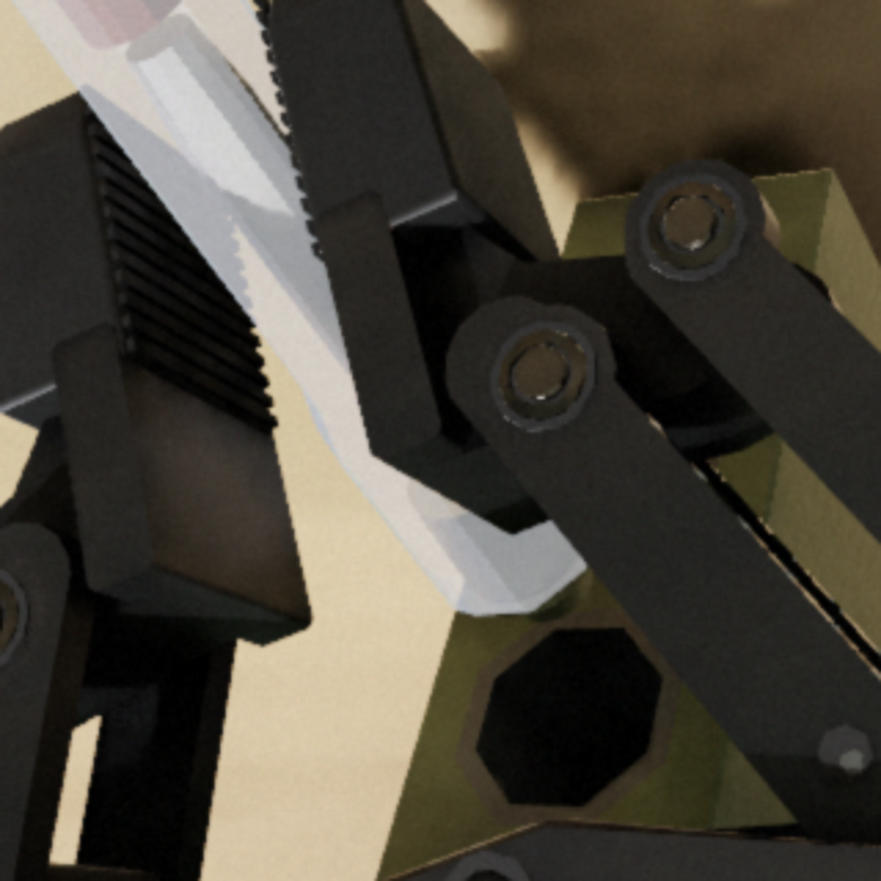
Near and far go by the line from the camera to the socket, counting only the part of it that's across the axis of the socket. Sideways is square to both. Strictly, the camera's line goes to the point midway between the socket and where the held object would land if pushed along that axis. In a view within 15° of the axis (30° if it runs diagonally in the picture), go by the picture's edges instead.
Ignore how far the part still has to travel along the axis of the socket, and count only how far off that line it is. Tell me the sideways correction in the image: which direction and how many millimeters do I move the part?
Left, 5 mm

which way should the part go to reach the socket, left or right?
left

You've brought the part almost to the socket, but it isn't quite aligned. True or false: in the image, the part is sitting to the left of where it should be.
False

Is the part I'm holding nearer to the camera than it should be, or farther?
It's farther than it should be.

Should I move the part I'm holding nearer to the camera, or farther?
I should move it nearer.

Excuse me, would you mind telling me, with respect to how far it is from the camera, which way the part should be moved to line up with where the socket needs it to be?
Nearer the camera

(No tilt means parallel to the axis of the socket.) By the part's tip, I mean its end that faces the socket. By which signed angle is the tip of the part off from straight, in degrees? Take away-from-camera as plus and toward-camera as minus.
-6.4°

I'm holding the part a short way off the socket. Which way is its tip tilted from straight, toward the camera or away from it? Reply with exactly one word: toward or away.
toward
